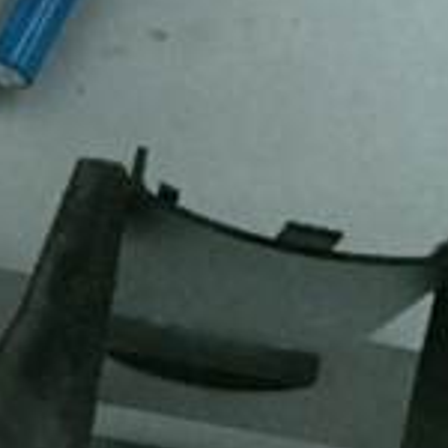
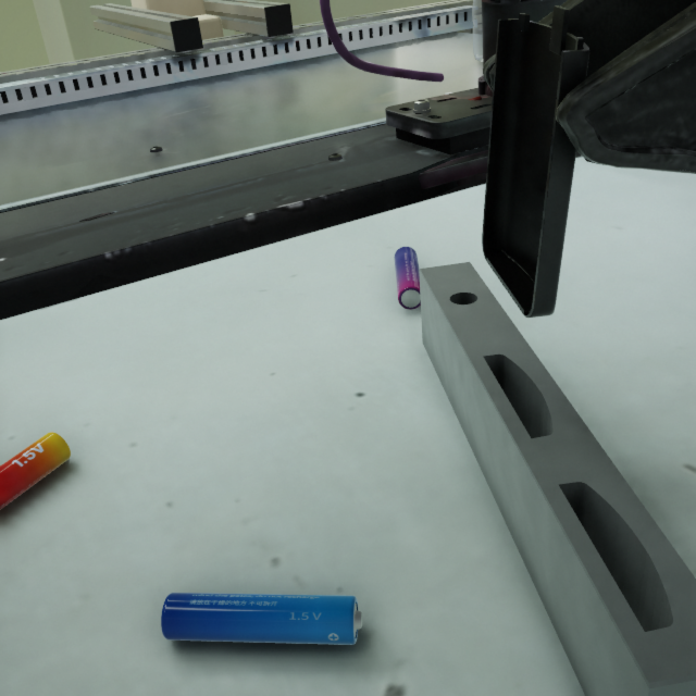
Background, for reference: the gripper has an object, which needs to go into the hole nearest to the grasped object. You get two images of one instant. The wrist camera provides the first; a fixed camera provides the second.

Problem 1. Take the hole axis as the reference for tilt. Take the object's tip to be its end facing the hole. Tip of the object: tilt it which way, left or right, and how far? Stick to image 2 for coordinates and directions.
4° to the right

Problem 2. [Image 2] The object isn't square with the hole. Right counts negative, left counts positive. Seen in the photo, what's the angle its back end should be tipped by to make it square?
4°

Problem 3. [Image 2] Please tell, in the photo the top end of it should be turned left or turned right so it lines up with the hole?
left

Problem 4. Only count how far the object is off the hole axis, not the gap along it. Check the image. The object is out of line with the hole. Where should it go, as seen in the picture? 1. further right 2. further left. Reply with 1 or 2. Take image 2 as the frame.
1
